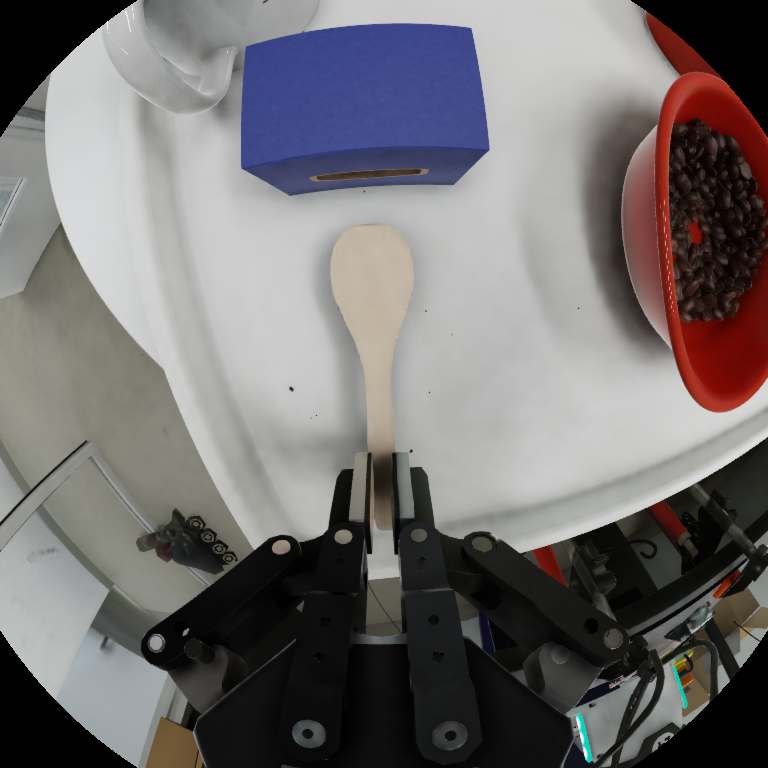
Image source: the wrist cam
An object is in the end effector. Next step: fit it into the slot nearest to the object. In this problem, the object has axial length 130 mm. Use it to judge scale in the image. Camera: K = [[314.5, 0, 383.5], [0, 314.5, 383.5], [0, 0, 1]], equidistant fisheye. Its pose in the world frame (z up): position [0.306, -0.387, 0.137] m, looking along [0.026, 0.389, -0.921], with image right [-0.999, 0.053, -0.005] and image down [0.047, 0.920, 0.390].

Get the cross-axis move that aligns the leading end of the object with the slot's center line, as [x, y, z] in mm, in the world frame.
[-1.0, 0.0, 4.6]
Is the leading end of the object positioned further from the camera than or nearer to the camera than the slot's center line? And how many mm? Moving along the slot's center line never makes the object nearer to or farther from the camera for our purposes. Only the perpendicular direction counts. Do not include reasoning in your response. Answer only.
Further, 5 mm
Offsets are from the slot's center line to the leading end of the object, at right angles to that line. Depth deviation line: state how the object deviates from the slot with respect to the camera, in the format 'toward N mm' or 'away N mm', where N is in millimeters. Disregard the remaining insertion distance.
away 5 mm
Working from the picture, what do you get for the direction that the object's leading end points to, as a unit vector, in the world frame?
[0.00, -0.99, -0.13]
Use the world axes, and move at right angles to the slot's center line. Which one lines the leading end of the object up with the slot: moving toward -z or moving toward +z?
+z
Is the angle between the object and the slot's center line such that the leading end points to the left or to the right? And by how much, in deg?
0°
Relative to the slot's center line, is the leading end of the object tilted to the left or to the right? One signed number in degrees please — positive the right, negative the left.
0
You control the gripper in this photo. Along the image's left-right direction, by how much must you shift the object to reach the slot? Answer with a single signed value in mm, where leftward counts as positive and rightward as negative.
-1 mm
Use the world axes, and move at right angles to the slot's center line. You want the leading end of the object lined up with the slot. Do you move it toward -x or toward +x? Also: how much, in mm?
-x, 1 mm
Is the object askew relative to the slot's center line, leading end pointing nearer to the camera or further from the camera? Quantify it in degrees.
Further, 7°
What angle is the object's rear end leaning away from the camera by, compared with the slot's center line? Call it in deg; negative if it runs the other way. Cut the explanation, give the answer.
-7
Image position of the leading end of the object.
(369, 223)
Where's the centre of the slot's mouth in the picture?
(369, 174)
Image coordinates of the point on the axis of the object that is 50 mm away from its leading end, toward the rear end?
(377, 360)
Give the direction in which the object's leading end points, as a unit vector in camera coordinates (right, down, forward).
[-0.05, -0.96, -0.27]
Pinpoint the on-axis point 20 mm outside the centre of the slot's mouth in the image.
(372, 228)
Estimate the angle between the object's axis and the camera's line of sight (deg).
76°
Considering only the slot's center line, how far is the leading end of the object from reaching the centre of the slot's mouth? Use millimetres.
18 mm
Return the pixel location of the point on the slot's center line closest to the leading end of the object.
(371, 222)
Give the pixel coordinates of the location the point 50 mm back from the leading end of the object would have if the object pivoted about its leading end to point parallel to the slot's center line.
(377, 355)
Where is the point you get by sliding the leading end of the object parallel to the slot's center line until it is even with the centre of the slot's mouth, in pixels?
(367, 177)
